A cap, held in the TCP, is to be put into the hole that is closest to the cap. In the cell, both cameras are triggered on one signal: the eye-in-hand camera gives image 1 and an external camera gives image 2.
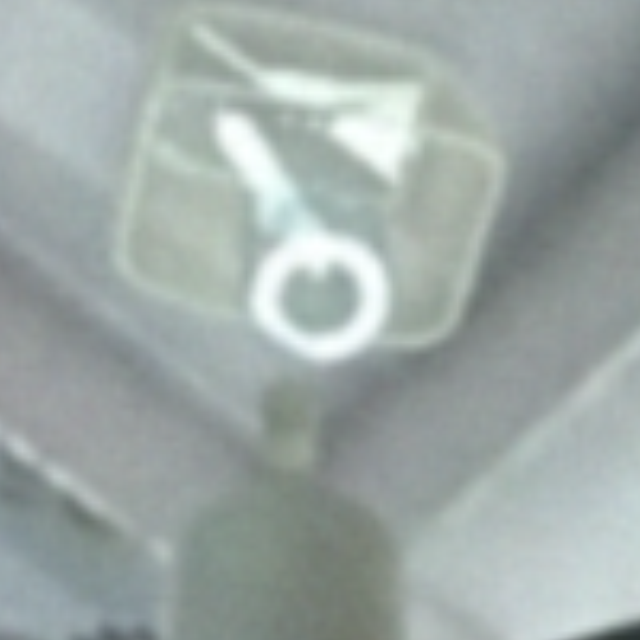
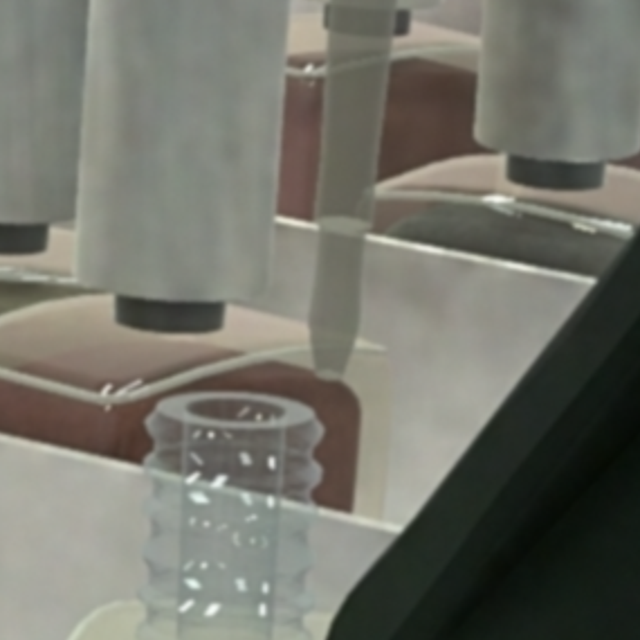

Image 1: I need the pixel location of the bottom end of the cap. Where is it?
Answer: (291, 384)
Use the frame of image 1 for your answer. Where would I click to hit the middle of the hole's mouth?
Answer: (319, 298)
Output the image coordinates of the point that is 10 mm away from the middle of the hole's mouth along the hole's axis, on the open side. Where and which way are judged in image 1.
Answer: (328, 355)
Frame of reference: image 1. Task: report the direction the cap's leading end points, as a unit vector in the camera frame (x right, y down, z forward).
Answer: [0.06, -0.56, 0.83]
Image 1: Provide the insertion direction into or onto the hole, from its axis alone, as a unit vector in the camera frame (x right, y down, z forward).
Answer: [0.00, -0.53, 0.85]
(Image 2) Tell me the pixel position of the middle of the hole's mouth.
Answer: (235, 410)
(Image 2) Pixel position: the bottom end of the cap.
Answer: (329, 375)
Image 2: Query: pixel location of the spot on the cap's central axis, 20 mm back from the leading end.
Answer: (357, 70)
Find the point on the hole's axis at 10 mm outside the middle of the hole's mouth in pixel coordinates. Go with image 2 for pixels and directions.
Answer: (243, 257)
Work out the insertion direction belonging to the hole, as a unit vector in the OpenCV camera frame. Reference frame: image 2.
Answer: [-0.04, 0.97, 0.23]
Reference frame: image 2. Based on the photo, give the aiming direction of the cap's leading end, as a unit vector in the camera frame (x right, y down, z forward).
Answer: [-0.08, 0.96, 0.28]
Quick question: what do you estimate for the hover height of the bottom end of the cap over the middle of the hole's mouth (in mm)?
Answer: 3.0 mm
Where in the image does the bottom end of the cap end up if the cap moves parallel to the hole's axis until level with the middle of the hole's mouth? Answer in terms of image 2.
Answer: (326, 420)
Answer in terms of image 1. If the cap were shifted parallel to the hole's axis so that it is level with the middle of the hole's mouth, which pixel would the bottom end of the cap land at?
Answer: (289, 367)
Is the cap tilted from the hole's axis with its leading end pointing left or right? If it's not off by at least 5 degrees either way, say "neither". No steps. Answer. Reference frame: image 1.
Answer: neither
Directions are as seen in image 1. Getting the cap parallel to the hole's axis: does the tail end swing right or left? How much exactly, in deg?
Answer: right, 3 degrees
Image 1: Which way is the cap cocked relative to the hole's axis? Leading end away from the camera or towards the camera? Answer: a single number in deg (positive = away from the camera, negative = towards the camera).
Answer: -1
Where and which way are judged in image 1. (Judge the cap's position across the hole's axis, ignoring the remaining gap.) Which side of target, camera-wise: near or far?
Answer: Far.
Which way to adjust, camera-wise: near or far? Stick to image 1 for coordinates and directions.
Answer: Near.
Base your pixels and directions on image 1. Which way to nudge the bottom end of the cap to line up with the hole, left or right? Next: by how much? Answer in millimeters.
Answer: right, 2.9 mm
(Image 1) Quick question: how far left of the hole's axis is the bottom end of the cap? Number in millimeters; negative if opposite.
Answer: 2.9
